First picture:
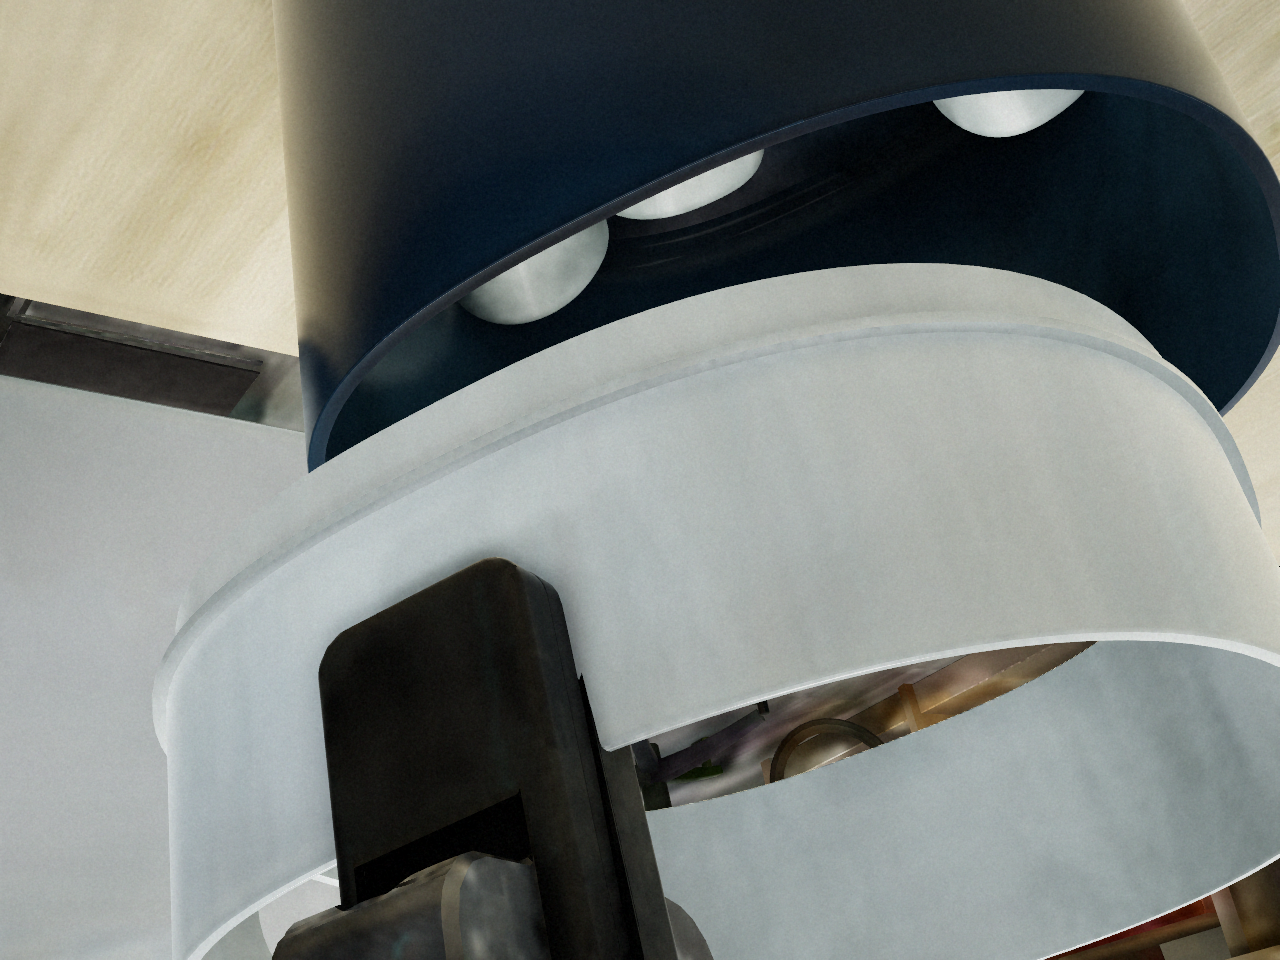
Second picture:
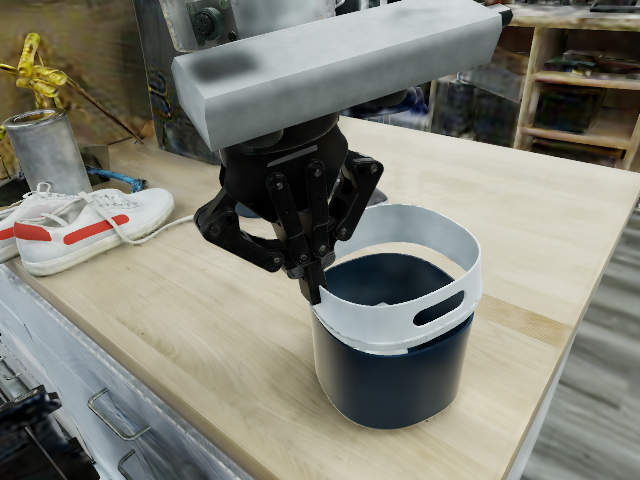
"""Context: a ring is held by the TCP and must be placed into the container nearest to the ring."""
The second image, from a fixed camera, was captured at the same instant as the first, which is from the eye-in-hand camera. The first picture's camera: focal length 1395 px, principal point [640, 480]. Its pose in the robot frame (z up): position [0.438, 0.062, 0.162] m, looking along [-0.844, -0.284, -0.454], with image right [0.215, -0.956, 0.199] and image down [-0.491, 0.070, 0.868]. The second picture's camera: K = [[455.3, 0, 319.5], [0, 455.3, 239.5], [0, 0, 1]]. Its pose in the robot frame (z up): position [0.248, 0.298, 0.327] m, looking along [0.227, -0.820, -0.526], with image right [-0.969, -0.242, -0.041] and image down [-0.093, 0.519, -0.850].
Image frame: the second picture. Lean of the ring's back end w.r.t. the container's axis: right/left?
left
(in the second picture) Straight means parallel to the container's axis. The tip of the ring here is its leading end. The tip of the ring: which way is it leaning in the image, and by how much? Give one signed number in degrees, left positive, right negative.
-6°
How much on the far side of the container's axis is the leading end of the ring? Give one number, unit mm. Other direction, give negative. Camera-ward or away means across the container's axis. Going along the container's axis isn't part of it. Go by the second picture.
-21
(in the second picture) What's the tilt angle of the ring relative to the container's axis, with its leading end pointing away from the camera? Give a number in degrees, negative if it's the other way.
2
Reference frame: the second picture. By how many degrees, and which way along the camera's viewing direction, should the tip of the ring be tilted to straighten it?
2° toward the camera
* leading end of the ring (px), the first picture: [719, 620]
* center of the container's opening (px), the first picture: [815, 437]
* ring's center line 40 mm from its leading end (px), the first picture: [791, 914]
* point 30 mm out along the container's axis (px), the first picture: [872, 626]
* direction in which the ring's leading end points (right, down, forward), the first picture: [-0.18, -0.82, 0.54]
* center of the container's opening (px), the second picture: [388, 297]
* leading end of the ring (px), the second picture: [389, 288]
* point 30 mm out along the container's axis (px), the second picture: [390, 269]
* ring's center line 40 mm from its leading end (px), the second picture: [386, 248]
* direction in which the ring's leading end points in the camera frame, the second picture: [0.14, 0.84, 0.53]
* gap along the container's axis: 26 mm
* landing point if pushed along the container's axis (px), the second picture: [388, 312]
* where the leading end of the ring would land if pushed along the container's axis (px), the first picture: [678, 454]
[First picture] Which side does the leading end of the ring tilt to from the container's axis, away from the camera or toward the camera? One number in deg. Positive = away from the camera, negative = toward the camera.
6
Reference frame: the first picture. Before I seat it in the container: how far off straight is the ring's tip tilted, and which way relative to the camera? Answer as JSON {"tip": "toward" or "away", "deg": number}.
{"tip": "away", "deg": 6}
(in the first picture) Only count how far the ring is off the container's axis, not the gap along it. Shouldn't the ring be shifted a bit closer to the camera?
No
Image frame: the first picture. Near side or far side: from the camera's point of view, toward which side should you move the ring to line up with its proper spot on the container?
Far side
